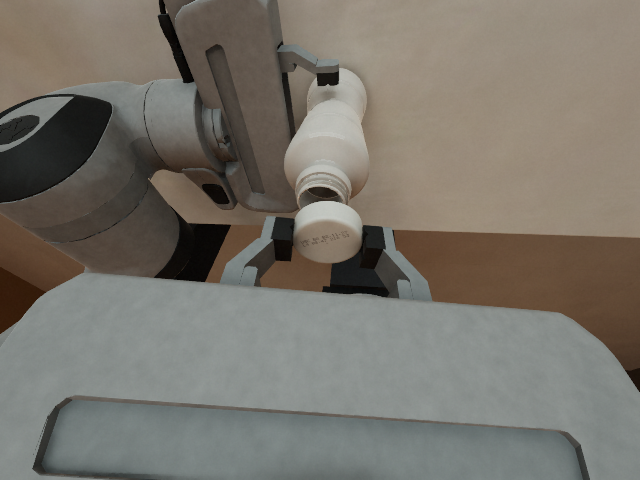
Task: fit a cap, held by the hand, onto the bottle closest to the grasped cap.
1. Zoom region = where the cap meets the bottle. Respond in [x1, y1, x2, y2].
[260, 120, 430, 290]
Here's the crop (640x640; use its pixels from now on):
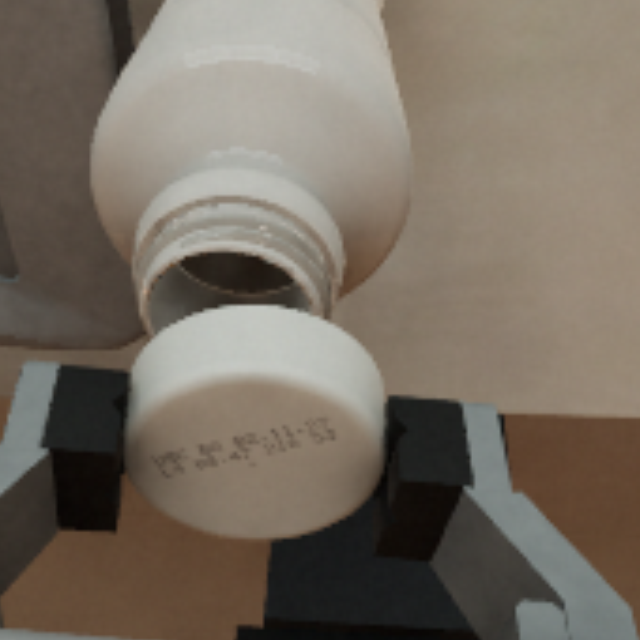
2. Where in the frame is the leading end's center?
(255,401)
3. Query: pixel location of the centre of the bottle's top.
(229,320)
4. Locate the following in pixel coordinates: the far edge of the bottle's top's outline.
(222,384)
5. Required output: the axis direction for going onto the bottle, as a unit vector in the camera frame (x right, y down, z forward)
[0.11, -0.76, 0.64]
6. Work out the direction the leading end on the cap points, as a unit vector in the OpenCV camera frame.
[0.05, -0.75, 0.66]
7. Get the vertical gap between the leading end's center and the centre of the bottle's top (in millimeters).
30
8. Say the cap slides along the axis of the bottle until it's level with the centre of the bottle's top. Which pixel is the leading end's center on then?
(269,275)
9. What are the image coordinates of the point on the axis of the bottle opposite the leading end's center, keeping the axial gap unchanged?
(210,444)
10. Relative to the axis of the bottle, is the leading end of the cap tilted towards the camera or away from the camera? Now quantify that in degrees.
1° away
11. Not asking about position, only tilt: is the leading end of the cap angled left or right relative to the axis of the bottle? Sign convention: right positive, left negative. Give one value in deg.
-3
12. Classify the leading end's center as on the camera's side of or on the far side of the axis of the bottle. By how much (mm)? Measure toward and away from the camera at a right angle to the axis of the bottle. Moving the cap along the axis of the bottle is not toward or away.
11 mm to the camera's side
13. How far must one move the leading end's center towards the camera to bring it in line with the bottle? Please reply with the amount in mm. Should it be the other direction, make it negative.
-11
